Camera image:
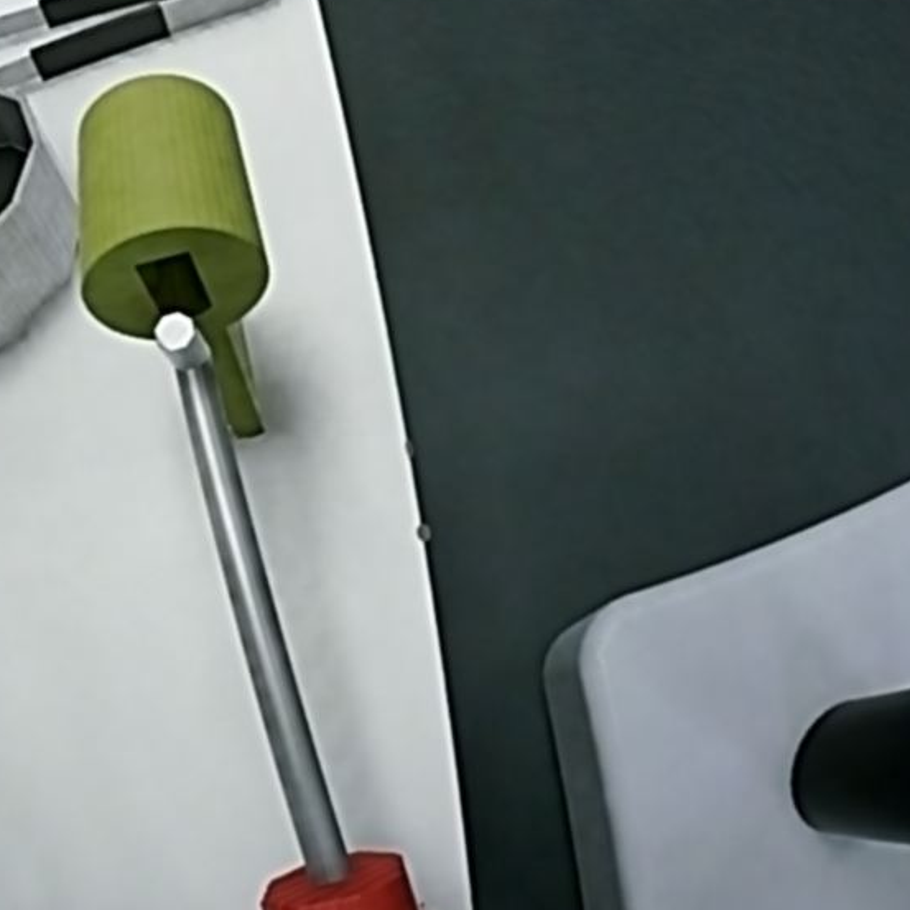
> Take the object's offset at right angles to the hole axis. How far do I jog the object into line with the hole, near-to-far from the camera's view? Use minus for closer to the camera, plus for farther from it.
+2.9 mm
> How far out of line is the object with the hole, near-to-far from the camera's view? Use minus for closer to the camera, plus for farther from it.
-2.9 mm
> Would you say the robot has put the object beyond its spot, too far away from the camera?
No
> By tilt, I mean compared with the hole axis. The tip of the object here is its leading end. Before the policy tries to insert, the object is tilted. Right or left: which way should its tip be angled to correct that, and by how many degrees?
Right, 4 degrees
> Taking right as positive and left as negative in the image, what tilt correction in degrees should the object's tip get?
4°
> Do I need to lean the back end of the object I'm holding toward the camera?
Yes.
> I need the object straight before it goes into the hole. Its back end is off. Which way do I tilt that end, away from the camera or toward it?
Toward the camera.
